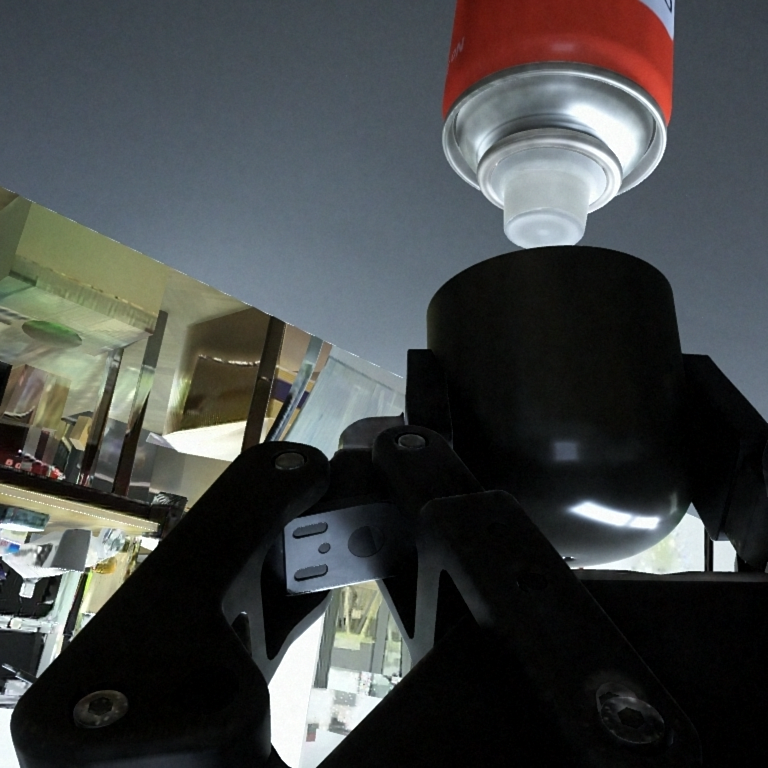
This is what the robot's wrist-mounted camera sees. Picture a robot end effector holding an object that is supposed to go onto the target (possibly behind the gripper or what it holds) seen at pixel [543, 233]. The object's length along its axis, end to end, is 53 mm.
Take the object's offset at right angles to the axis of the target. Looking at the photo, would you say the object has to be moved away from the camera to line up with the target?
No
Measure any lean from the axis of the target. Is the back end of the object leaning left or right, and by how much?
Right, 8°
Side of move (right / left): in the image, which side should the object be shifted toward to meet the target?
Left
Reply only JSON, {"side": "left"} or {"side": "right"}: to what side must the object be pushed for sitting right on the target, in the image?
{"side": "left"}
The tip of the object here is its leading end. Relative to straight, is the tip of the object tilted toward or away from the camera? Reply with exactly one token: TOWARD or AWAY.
AWAY
